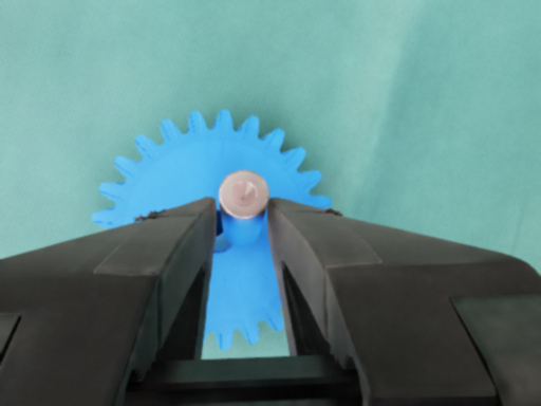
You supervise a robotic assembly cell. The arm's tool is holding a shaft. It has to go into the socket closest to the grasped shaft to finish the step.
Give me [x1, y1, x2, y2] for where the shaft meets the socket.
[170, 150, 330, 310]
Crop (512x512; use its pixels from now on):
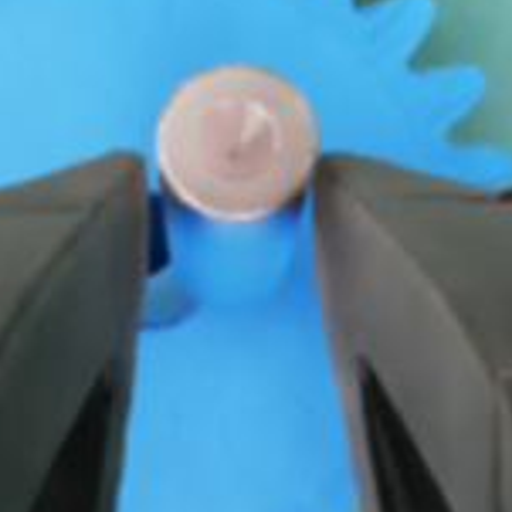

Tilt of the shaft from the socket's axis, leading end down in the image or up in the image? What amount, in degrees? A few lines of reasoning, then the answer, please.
Leading end at [228, 253]
50 mm back along its center line: [237, 139]
If it were straight, that would be at [305, 312]
The difference has a component of 172.1 px up in the image
At about 13.73 px/mm, that's 172.1 / 13.73 = 12.5 mm
Its back end leans asin(12.5 / 50) = 14° that way, so its leading end points down in the image
Answer: 14° down

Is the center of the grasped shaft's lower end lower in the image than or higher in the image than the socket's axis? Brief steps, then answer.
Leading end at [228, 253], socket at [152, 260]
Gap along the axis ≈ 3.4 mm
Pushed straight in, it lands at [225, 250]
Its miss has a component of 8.7 px up in the image
Scale that way ≈ 9.56 px/mm
Offset = 8.7 / 9.56 = 0.9 mm
Answer: Higher

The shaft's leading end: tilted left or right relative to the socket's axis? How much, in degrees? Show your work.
Leading end at [228, 253]
50 mm back along its center line: [237, 139]
If it were straight, that would be at [305, 312]
The difference has a component of 64.0 px left
At about 13.63 px/mm, that's 64.0 / 13.63 = 4.7 mm
Its back end leans asin(4.7 / 50) = 5° that way, so its leading end points right
Answer: 5° right

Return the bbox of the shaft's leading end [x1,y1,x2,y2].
[170, 196, 286, 311]

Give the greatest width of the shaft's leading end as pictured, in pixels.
117

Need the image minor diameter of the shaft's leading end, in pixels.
115

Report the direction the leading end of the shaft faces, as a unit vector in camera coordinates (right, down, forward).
[-0.07, 0.22, 0.97]

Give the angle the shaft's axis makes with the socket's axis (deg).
16
